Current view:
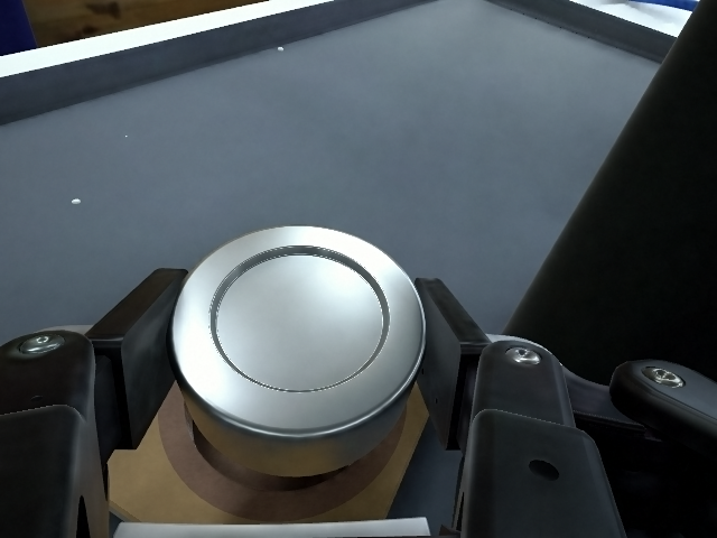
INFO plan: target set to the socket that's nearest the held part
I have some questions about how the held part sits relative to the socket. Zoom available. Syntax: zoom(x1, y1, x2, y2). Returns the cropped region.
zoom(70, 138, 470, 538)
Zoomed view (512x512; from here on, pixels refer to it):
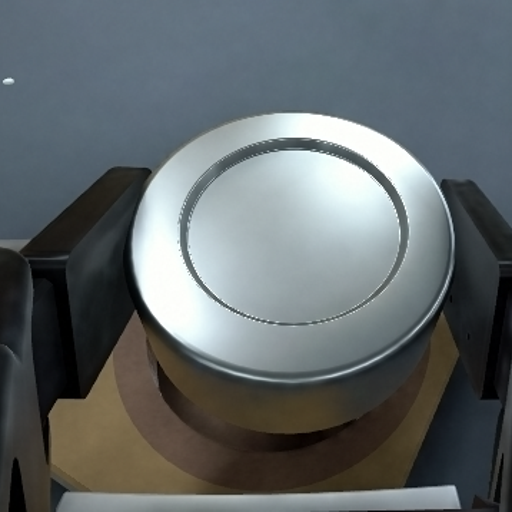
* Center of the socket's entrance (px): [278, 317]
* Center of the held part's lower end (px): [295, 284]
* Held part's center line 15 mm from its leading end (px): [296, 242]
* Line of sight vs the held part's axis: 29.8°
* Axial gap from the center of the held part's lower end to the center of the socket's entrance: 2.21 cm
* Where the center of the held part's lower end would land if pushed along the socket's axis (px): [295, 335]
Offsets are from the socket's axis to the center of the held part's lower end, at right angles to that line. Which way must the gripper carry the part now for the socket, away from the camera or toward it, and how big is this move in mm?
Away from the camera, 4.6 mm.
